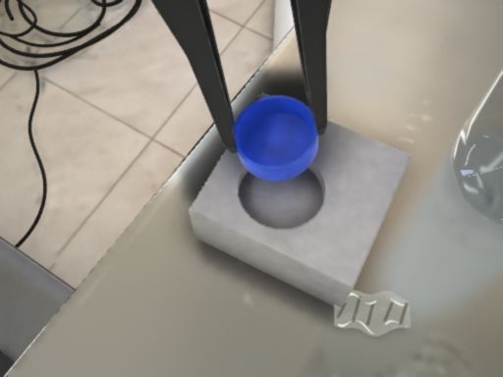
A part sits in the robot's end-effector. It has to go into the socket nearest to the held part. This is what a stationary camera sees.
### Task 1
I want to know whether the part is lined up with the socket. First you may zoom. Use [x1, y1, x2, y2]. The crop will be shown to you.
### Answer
[140, 50, 400, 310]
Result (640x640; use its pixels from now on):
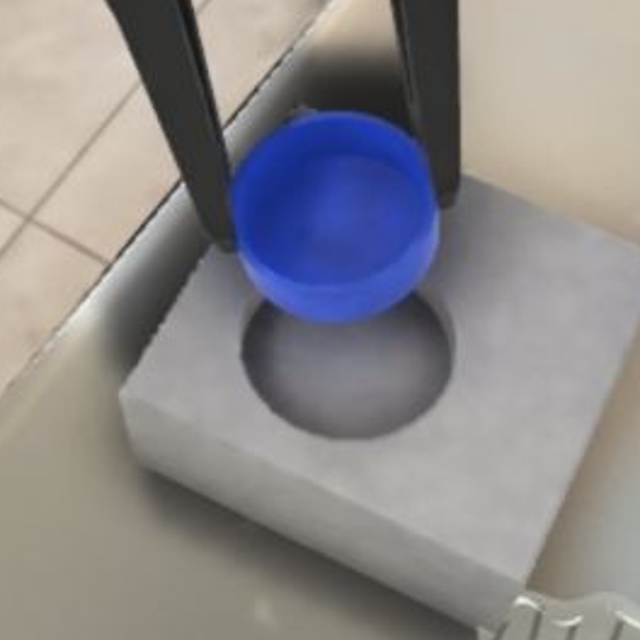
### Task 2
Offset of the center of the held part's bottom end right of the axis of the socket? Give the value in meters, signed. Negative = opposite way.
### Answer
-0.003
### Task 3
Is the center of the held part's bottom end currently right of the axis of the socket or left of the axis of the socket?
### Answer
Left
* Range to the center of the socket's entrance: 20.4 cm
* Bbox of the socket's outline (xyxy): [239, 245, 456, 440]
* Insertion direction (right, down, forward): [0.00, 0.43, 0.90]
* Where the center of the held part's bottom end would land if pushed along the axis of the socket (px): (337, 262)
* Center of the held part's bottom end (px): (339, 237)
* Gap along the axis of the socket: 0.008 m
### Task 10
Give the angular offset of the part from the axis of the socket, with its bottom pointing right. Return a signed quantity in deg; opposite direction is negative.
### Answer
9
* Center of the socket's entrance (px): (347, 339)
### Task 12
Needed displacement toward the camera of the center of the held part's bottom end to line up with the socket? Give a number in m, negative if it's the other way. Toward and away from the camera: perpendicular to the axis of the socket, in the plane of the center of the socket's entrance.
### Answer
0.013
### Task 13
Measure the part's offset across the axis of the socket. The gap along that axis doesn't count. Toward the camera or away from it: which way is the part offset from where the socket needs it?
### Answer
Away
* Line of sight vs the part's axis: 29 degrees
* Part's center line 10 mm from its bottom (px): (331, 203)
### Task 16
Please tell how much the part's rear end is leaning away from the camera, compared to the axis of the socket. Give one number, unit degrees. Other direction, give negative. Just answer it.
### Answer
-2
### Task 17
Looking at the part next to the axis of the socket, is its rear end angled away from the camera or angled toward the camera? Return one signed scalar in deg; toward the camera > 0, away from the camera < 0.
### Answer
2
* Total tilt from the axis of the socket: 9 degrees
